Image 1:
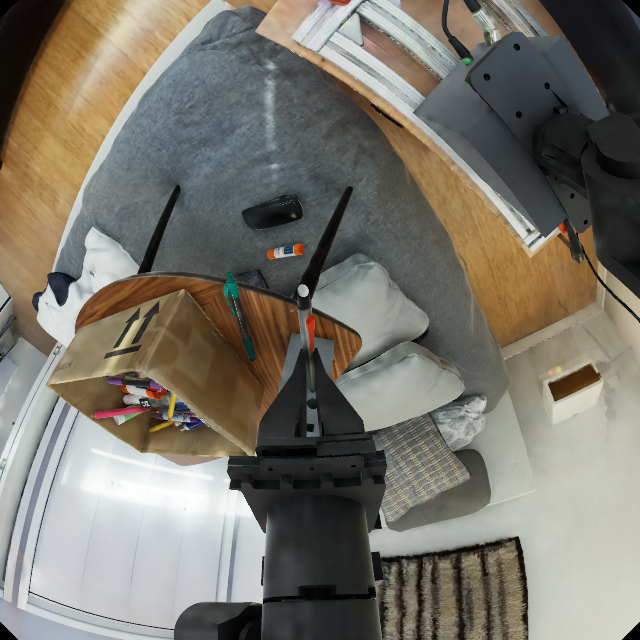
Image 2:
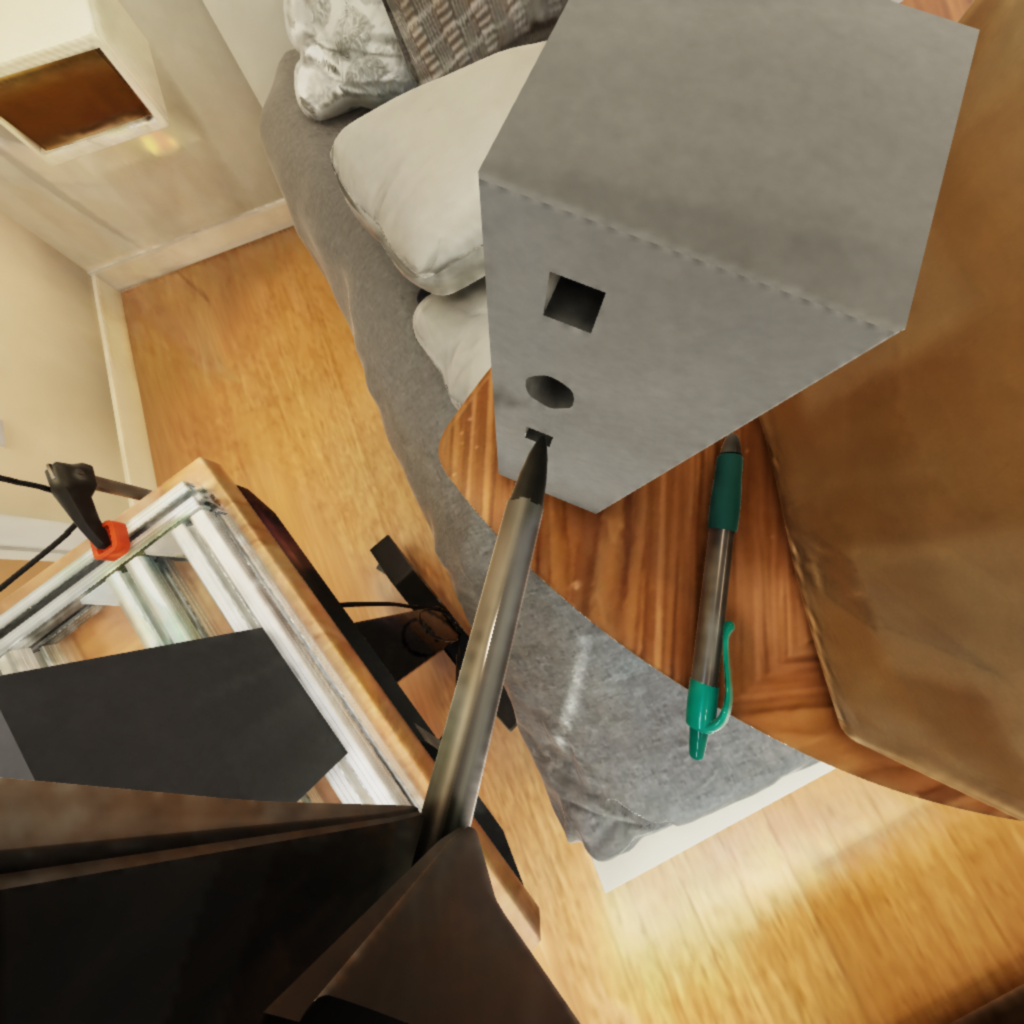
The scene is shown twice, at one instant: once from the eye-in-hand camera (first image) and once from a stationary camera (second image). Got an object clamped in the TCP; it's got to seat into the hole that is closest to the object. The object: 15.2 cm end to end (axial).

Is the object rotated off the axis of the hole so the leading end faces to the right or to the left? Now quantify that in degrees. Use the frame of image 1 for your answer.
right, 6.6°
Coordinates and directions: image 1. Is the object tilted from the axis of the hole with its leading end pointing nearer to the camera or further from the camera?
further
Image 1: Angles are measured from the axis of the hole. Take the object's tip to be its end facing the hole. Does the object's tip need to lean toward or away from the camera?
It needs to lean toward the camera.
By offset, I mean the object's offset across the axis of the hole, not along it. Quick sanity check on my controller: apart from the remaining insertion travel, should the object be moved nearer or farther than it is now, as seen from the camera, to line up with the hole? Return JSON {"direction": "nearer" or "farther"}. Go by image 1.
{"direction": "nearer"}
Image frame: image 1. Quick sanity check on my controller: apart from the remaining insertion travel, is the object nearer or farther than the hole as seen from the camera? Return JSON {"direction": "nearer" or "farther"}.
{"direction": "farther"}
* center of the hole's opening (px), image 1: [313, 403]
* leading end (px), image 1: [312, 392]
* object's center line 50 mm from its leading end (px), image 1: [310, 371]
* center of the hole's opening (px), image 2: [549, 393]
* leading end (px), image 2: [542, 437]
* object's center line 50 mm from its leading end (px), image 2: [487, 655]
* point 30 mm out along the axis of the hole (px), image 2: [496, 517]
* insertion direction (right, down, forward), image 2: [0.38, -0.91, 0.16]
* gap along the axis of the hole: 6.7 mm
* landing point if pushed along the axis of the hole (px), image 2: [553, 413]
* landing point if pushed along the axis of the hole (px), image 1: [312, 396]
